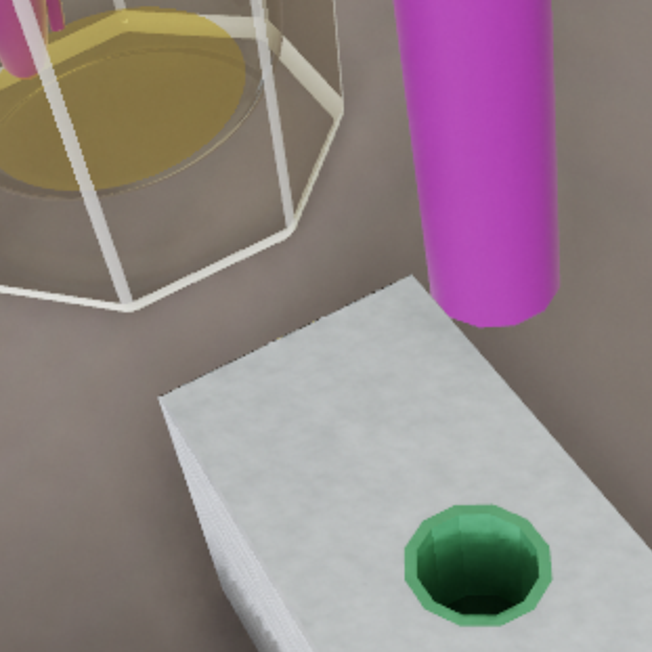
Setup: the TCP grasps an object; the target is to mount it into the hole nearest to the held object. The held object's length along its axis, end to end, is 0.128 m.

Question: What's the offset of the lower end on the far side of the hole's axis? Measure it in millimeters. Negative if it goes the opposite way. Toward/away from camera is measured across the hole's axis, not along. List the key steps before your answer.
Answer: Lower end at (494, 278), hole at (476, 563)
Gap along the axis ≈ 30.4 mm
Pushed straight in, it lands at (508, 523)
Its miss has a component of 39.6 px away from the camera
Scale that way ≈ 10.46 px/mm
Offset = 39.6 / 10.46 = 3.8 mm
Answer: +3.8

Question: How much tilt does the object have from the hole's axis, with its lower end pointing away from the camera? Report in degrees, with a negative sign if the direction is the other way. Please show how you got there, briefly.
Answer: If it were straight, the object would be seen about 42° from end-on
It's seen about 41° from end-on
Its rear end leans 42 - 41 = 1° toward the camera, so its lower end points away from the camera
Answer: +1

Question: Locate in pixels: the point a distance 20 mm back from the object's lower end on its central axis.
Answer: (476, 55)

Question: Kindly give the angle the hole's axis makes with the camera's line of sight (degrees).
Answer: 31°

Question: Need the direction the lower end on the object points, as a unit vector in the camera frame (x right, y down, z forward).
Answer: [0.29, 0.63, 0.72]

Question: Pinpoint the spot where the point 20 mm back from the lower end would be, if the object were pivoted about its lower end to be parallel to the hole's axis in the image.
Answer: (480, 50)
